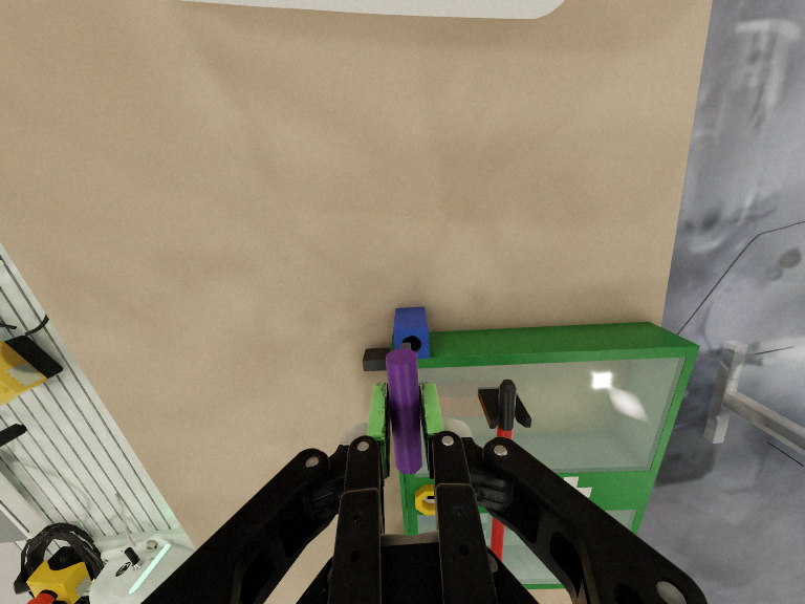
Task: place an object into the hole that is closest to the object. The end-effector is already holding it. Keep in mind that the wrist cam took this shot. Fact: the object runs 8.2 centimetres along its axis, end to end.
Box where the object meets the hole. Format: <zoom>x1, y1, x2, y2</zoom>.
<zoom>360, 300, 470, 410</zoom>
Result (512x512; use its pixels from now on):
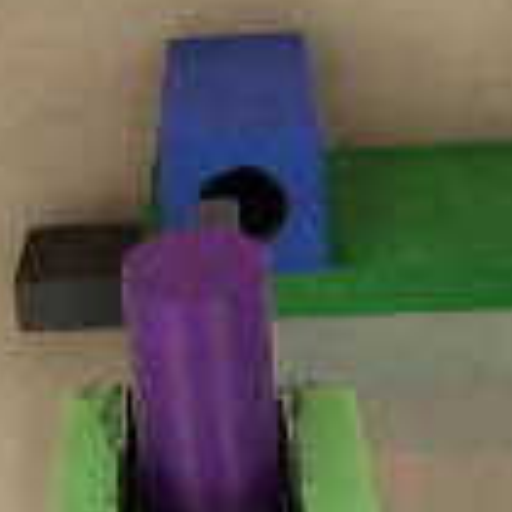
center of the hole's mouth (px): (242, 207)
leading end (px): (215, 214)
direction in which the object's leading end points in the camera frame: [0.01, -0.32, 0.95]
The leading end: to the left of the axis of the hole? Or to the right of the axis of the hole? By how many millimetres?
5 mm left
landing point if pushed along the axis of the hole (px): (215, 194)
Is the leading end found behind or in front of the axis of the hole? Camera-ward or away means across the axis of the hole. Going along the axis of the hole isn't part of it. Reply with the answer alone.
in front
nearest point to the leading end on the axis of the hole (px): (243, 228)
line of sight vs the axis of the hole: 28.2°
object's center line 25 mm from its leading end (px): (214, 294)
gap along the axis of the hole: 7 mm
